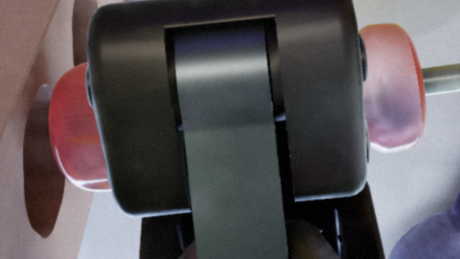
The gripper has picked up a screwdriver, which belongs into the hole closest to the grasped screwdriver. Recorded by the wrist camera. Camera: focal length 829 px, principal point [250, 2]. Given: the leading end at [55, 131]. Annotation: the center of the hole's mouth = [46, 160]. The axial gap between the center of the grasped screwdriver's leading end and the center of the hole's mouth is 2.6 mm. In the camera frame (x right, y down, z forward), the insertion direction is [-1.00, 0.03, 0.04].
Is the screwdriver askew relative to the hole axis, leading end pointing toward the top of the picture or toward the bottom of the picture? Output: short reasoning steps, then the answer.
Leading end at [55, 131]
50 mm back along its center line: [275, 101]
If it were straight, that would be at [277, 125]
The difference has a component of 23.6 px toward the top of the picture
At about 4.53 px/mm, that's 23.6 / 4.53 = 5.2 mm
Its back end leans asin(5.2 / 50) = 6° that way, so its leading end points toward the bottom of the picture
Answer: down
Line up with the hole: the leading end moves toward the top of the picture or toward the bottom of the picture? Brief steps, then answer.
Leading end at [55, 131], hole at [46, 160]
Gap along the axis ≈ 2.6 mm
Pushed straight in, it lands at [44, 131]
Its miss has a component of 28.6 px toward the top of the picture
Scale that way ≈ 4.5 px/mm
Offset = 28.6 / 4.5 = 6.4 mm
Answer: down
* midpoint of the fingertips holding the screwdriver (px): [253, 73]
